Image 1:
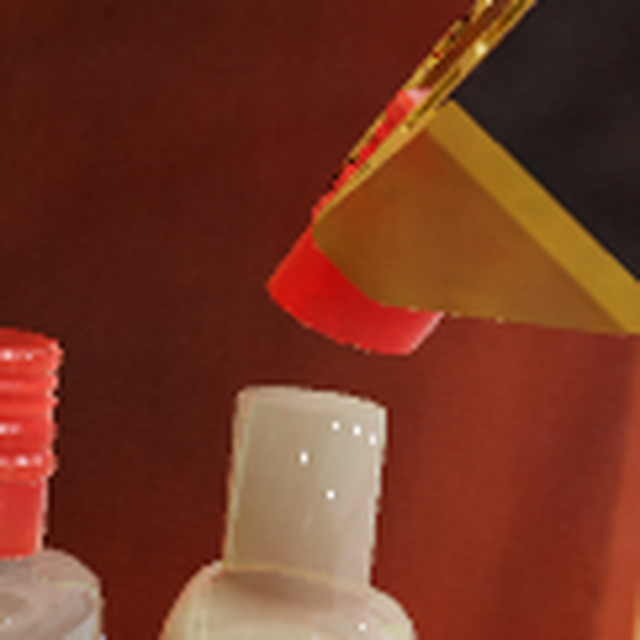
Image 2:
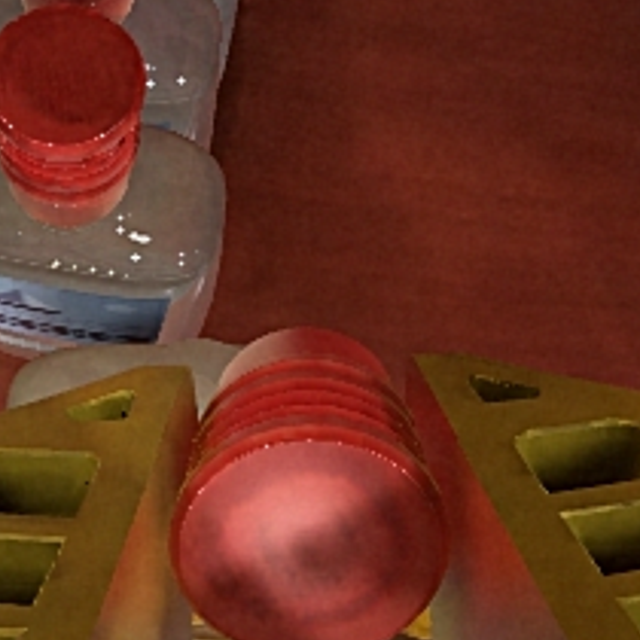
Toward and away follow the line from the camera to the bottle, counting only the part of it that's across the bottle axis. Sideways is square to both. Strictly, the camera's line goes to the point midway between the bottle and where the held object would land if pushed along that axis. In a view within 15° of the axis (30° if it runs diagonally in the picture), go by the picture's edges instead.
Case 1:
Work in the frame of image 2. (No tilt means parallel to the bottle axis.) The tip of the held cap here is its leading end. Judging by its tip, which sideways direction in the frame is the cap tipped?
Right
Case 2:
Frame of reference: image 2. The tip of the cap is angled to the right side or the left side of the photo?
It is angled to the right side.
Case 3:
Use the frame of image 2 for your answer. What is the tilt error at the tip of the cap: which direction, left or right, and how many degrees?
Right, 10°
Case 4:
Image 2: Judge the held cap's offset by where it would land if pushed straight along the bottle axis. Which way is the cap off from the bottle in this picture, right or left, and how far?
Right, 10.5 mm
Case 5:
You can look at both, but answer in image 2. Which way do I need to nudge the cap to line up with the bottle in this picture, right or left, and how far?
Left, 10.5 mm
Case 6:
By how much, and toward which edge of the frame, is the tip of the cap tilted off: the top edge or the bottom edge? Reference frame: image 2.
25° toward the top edge
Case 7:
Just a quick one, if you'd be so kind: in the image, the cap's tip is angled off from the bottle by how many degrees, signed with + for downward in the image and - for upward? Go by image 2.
-25°
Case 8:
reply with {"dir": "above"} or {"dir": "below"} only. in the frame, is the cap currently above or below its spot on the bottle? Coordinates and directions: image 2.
{"dir": "below"}
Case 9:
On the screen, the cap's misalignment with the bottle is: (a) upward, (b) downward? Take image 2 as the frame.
(b) downward
